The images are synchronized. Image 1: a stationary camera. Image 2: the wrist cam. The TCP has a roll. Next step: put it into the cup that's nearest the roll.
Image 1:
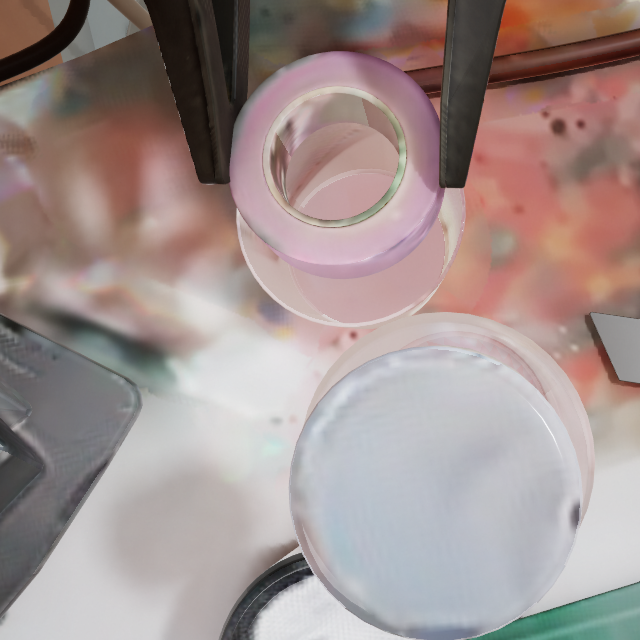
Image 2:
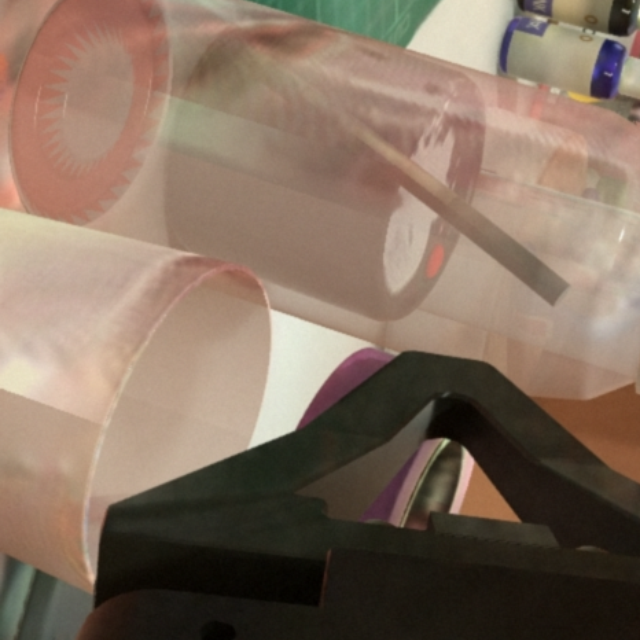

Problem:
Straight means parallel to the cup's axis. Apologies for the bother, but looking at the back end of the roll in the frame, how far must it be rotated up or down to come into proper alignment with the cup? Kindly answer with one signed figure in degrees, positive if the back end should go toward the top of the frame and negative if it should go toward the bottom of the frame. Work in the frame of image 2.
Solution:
+2°

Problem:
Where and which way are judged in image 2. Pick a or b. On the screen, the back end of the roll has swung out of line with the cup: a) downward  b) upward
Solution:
a

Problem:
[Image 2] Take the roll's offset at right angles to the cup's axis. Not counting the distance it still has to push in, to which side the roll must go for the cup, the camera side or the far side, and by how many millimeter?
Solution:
To the far side, 2.3 mm.

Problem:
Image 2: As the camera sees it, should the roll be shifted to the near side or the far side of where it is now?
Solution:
the far side
